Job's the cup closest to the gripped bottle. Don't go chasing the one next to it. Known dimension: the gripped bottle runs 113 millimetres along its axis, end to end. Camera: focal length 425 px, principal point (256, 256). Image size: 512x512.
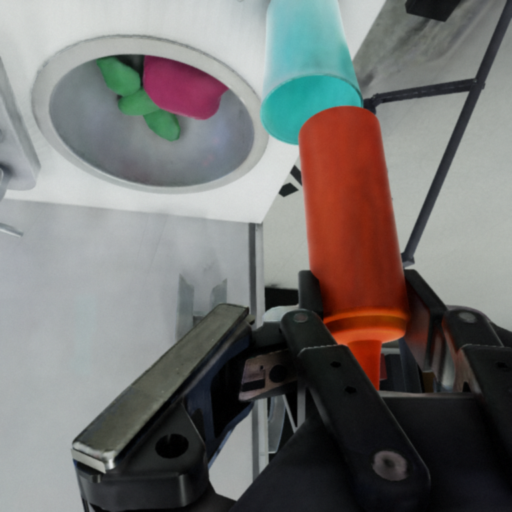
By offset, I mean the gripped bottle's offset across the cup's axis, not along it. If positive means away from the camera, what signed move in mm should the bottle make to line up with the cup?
+4.0 mm

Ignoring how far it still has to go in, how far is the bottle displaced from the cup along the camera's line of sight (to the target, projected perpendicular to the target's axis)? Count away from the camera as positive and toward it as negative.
-4.0 mm

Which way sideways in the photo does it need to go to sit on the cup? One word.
left

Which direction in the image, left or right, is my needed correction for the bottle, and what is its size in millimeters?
Left, 11.3 mm

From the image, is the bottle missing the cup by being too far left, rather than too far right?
No
